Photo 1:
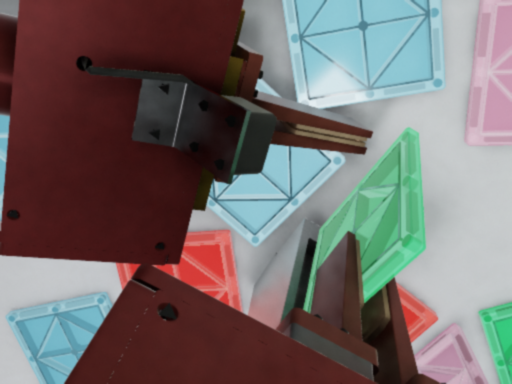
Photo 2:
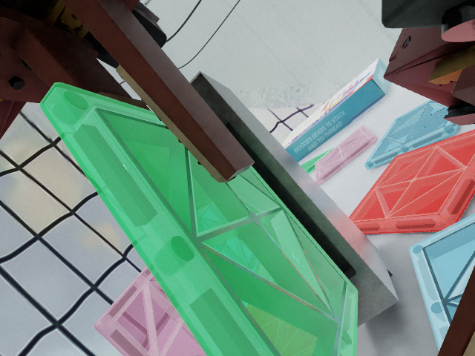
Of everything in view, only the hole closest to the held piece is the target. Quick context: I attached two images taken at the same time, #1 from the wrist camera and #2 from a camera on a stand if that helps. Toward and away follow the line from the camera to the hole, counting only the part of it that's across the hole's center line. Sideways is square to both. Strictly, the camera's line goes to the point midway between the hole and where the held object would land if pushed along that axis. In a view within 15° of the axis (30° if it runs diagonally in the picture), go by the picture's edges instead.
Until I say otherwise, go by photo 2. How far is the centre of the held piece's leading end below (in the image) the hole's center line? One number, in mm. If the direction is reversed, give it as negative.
5

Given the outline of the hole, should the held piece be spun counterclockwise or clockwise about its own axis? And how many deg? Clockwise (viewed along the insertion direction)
clockwise, 1 degree

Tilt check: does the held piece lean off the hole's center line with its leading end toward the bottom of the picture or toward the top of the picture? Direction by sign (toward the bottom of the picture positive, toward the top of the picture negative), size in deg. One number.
3

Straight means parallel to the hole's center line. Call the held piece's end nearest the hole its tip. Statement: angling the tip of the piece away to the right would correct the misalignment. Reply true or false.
false

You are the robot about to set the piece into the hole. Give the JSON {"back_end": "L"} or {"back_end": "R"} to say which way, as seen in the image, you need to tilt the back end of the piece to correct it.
{"back_end": "R"}
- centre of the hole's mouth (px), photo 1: x=305, y=292
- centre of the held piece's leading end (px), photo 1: x=314, y=283
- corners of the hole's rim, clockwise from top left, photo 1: x=308, y=237, x=322, y=245, x=301, y=365, x=283, y=355
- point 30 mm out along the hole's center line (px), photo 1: x=341, y=252
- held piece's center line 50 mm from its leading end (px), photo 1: x=377, y=217
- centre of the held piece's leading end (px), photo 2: x=280, y=211
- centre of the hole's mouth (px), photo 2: x=278, y=196
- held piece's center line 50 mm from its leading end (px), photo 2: x=227, y=233
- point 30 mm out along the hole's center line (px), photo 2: x=257, y=208
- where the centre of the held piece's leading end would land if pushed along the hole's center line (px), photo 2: x=282, y=210
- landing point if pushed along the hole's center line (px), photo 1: x=310, y=287
